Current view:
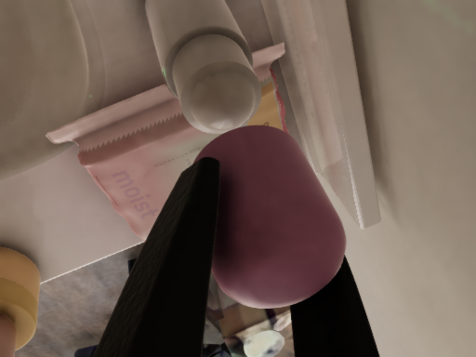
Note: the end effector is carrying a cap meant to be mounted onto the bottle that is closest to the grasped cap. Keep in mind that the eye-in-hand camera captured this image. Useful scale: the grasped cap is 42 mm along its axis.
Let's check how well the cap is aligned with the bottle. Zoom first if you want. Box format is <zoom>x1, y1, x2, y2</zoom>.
<zoom>130, 70, 360, 300</zoom>
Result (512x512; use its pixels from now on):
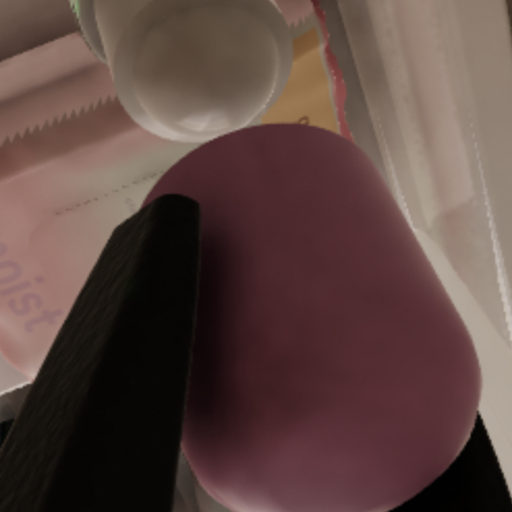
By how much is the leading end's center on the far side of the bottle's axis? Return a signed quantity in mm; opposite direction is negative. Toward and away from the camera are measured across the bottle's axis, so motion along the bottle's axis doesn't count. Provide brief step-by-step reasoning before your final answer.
Leading end at (261, 232), bottle at (219, 102)
Gap along the axis ≈ 28.7 mm
Pushed straight on, it lands at (216, 121)
Its miss has a component of 16.7 px farther from the camera
Scale that way ≈ 5.19 px/mm
Offset = 16.7 / 5.19 = 3.2 mm
Answer: 3.2
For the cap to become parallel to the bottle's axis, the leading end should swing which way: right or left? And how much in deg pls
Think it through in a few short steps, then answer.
Leading end at (261, 232)
30 mm back along its center line: (324, 388)
If it were straight, that would be at (323, 389)
The difference has a component of 1.6 px right
At about 8.43 px/mm, that's 1.6 / 8.43 = 0.2 mm
Its tail end leans asin(0.2 / 30) = 0° that way
Answer: 0°
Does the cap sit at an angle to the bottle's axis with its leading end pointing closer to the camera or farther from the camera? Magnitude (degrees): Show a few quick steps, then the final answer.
Leading end at (261, 232)
30 mm back along its center line: (324, 388)
If it were straight, that would be at (323, 389)
The difference has a component of 1.0 px closer to the camera
At about 5.36 px/mm, that's 1.0 / 5.36 = 0.2 mm
Its tail end leans asin(0.2 / 30) = 0° that way
Answer: 0°
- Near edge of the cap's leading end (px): (220, 133)
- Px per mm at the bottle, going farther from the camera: 5.3
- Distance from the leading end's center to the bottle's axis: 3.6 mm
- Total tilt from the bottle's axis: 1°
